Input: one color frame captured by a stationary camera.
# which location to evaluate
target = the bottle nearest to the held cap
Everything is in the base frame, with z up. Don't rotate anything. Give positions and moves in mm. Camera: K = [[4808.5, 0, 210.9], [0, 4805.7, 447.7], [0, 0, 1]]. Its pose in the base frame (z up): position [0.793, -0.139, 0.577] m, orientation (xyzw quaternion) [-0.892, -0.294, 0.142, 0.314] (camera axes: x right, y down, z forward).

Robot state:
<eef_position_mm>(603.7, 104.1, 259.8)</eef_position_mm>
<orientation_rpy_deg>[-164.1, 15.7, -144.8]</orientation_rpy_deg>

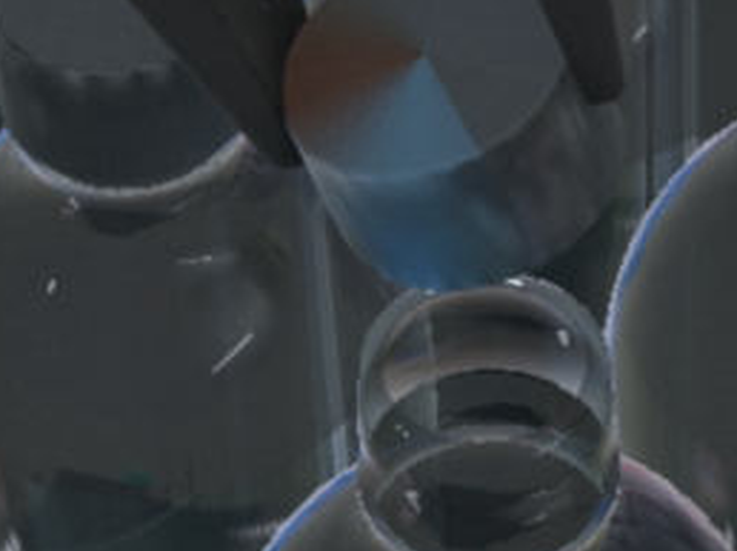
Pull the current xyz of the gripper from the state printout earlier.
(603.7, 104.1, 259.8)
